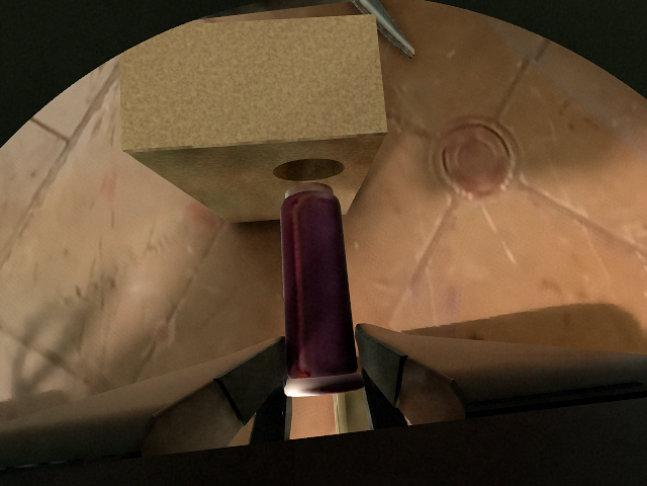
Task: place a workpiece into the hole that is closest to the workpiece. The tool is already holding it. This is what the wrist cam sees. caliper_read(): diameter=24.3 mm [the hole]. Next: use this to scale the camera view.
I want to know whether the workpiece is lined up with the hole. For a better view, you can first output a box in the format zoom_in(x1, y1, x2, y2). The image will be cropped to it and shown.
zoom_in(110, 20, 490, 400)
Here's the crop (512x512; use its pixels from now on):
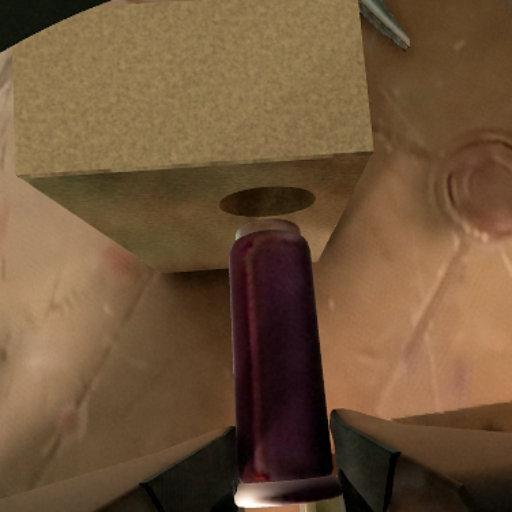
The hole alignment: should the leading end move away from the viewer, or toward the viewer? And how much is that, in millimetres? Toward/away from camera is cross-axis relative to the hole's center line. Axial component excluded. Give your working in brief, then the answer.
Leading end at (268, 232), hole at (267, 203)
Gap along the axis ≈ 7.7 mm
Pushed straight in, it lands at (265, 202)
Its miss has a component of 0.4 px toward the viewer
Scale that way ≈ 1.23 px/mm
Offset = 0.4 / 1.23 = 0.3 mm
So: 0.3 mm away
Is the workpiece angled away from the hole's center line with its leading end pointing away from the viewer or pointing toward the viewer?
away
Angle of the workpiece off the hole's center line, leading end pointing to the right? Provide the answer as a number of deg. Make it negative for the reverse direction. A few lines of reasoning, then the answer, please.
Leading end at (268, 232)
50 mm back along its center line: (283, 442)
If it were straight, that would be at (284, 438)
The difference has a component of 0.8 px to the left
At about 4.4 px/mm, that's 0.8 / 4.4 = 0.2 mm
Its tail end leans asin(0.2 / 50) = 0° that way
So: 0
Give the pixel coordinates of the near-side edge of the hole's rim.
(266, 186)
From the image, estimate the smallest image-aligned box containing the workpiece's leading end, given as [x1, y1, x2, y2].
[235, 217, 300, 246]
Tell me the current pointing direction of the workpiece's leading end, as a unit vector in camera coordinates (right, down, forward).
[-0.08, -0.95, 0.31]
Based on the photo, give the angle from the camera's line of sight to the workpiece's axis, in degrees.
64
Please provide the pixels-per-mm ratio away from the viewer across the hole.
1.2
